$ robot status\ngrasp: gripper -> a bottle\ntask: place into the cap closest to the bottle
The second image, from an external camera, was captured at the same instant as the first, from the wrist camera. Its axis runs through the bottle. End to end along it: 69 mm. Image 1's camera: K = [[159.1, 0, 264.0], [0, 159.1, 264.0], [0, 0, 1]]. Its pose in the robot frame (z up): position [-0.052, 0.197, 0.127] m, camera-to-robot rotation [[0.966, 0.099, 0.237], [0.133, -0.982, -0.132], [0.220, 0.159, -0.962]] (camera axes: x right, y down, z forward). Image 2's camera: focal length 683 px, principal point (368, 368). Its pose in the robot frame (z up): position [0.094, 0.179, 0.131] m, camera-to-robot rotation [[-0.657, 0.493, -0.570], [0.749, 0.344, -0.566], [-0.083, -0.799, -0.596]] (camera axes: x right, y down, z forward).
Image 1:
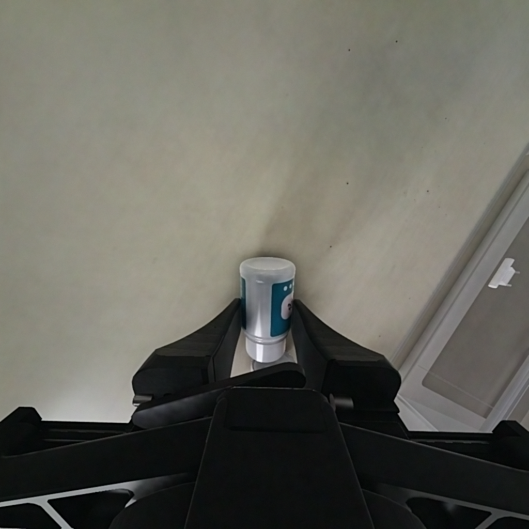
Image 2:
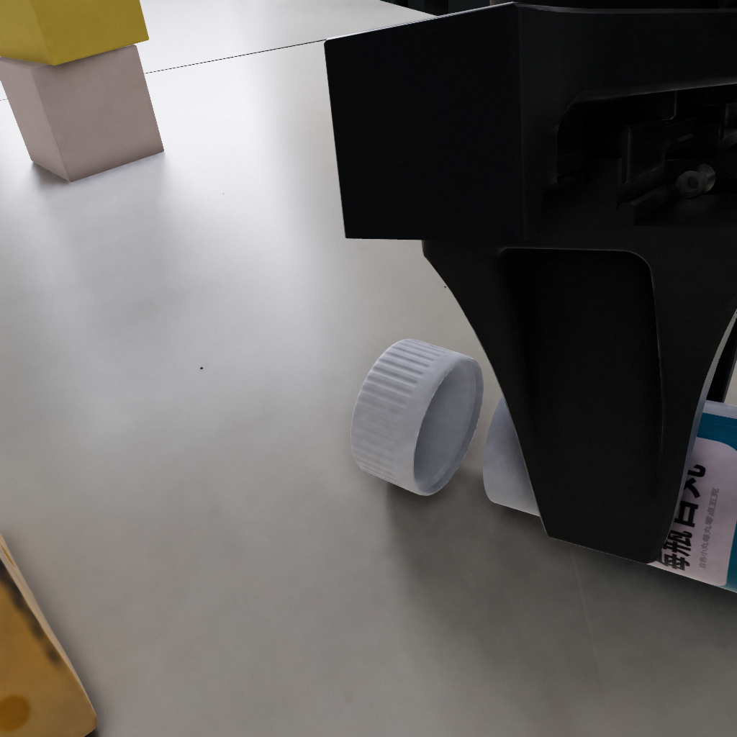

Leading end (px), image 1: (265, 345)
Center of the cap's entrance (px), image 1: (273, 362)
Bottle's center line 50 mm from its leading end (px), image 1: (266, 287)
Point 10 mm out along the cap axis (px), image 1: (273, 351)
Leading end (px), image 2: (511, 440)
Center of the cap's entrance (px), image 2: (450, 427)
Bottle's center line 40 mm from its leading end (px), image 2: (688, 484)
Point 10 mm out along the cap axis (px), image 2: (487, 441)
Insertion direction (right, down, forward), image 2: [-0.82, -0.29, 0.50]
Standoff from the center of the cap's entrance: 13 mm
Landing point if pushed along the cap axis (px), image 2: (462, 422)
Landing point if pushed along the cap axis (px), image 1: (265, 360)
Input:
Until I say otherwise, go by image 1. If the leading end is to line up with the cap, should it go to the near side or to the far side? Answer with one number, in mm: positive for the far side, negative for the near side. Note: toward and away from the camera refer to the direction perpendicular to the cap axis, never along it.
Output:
-1
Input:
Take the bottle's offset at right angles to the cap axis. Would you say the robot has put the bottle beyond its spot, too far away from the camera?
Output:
Yes
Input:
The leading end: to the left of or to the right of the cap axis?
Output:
Left
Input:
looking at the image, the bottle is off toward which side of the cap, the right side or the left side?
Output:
the left side
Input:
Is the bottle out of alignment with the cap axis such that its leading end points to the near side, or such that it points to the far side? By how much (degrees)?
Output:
Far side, 7°
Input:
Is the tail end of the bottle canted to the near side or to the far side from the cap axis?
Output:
Near side
